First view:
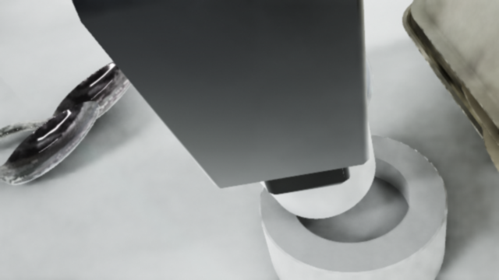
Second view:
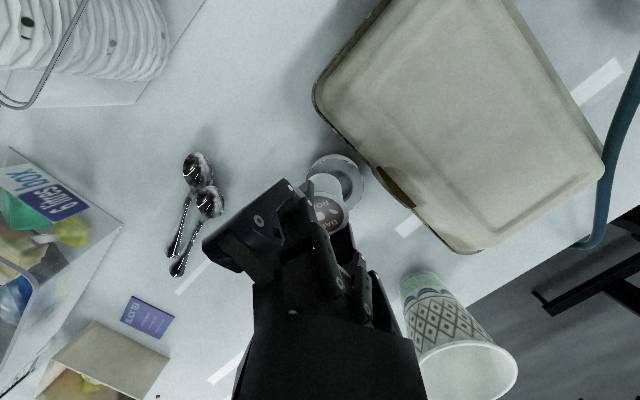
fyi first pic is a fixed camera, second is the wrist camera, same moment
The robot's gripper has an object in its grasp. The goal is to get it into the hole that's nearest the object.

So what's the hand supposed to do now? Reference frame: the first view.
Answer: Swing the object's tail end 9.7 degrees right and 10.7 degrees farther from the camera, pivoting on its leading end. Move the object 8.4 mm right and 7.3 mm closer to the camera. Then slide it straight in.
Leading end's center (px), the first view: [321, 171]
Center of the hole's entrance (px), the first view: [349, 195]
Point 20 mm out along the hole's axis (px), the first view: [345, 153]
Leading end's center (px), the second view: [323, 188]
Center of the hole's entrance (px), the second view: [334, 187]
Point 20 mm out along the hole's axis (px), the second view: [334, 194]
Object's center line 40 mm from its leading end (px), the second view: [320, 212]
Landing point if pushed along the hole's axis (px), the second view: [323, 186]
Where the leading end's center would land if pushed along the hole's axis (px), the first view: [323, 182]
